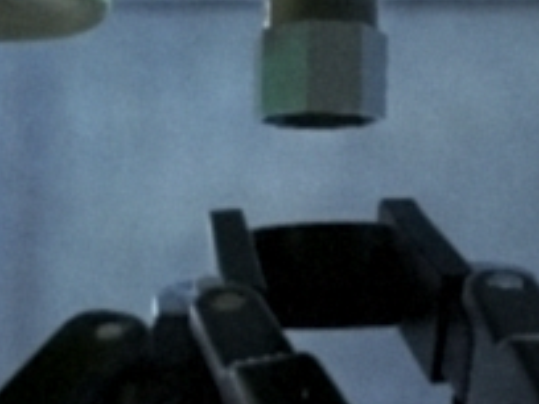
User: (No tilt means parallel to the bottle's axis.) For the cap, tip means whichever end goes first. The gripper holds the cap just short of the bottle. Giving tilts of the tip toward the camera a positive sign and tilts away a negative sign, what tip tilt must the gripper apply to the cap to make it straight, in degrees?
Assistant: +4°
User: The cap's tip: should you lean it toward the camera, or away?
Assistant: toward
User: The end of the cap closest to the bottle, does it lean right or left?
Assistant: It leans left.
